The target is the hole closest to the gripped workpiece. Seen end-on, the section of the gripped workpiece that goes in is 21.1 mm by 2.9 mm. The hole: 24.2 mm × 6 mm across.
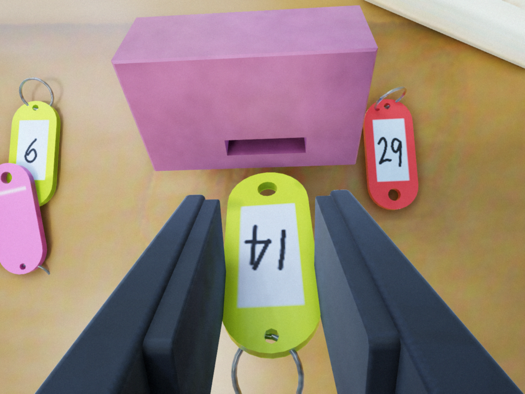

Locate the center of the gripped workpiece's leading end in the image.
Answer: (267, 176)
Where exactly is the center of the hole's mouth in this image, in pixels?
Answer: (265, 146)
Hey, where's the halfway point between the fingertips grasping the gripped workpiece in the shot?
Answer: (268, 244)
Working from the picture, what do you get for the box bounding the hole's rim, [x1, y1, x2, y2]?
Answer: [224, 137, 306, 155]
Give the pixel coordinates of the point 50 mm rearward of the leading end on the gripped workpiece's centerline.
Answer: (272, 358)
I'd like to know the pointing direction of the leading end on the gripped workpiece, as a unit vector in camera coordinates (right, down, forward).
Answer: [-0.01, -0.73, 0.69]
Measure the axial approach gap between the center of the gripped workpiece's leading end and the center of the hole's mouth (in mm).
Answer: 10.6 mm
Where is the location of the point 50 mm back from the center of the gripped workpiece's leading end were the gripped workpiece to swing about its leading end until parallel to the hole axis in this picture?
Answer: (266, 361)
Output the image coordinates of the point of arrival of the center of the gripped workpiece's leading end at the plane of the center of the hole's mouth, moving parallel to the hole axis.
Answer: (267, 151)
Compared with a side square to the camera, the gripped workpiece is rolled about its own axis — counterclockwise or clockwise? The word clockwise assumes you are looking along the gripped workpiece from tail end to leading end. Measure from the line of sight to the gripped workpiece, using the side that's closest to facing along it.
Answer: counterclockwise
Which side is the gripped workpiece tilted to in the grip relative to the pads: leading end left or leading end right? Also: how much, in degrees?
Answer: right, 0.1°
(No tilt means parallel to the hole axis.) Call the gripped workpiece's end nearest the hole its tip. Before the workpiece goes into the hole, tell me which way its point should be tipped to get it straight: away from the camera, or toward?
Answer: Toward
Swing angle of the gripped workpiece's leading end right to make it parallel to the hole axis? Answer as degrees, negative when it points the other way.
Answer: +1.2
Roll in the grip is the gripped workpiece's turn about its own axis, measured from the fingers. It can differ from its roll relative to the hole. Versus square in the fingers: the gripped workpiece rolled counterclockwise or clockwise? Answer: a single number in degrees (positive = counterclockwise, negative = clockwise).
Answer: +2.8
